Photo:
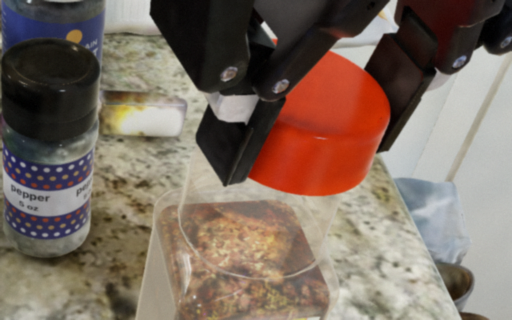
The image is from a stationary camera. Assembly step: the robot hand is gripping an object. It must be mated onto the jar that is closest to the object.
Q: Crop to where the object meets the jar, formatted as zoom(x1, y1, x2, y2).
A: zoom(150, 30, 430, 310)
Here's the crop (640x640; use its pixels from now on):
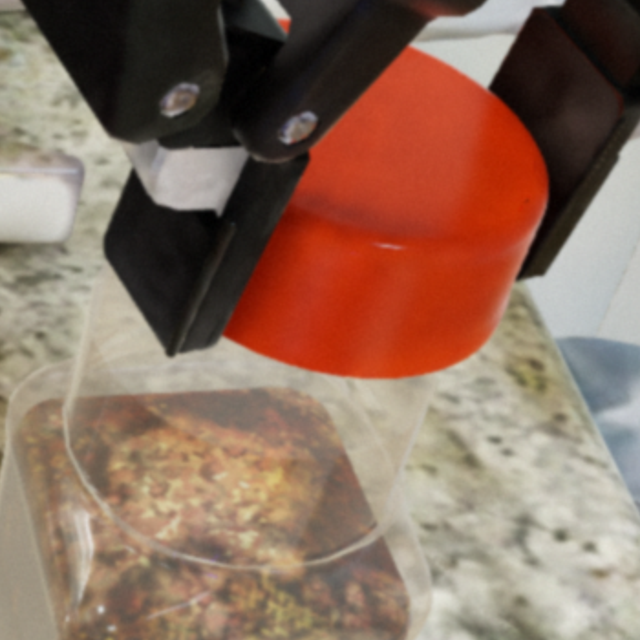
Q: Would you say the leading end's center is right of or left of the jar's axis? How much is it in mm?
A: Right, 3.6 mm
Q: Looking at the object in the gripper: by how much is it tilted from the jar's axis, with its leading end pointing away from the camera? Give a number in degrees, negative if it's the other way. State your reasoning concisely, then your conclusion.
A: Leading end at (315, 245)
20 mm back along its center line: (356, 132)
If it were straight, that would be at (349, 132)
The difference has a component of 2.6 px away from the camera
At about 3.97 px/mm, that's 2.6 / 3.97 = 0.7 mm
Its top leans asin(0.7 / 20) = 2° that way, so its leading end points toward the camera
Answer: -2
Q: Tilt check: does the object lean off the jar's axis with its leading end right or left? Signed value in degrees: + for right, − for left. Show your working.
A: Leading end at (315, 245)
20 mm back along its center line: (356, 132)
If it were straight, that would be at (349, 132)
The difference has a component of 7.3 px right
At about 7.29 px/mm, that's 7.3 / 7.29 = 1.0 mm
Its top leans asin(1.0 / 20) = 3° that way, so its leading end points left
Answer: -3
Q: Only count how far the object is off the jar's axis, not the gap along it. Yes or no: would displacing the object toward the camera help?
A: Yes
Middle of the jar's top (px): (265, 329)
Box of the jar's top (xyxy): [87, 218, 437, 459]
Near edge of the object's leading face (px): (282, 365)
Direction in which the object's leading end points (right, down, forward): [-0.25, 0.75, 0.61]
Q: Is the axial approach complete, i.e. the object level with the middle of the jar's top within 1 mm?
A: No
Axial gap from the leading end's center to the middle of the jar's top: 8.2 mm
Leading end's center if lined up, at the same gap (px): (277, 285)
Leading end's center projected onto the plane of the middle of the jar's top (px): (303, 287)
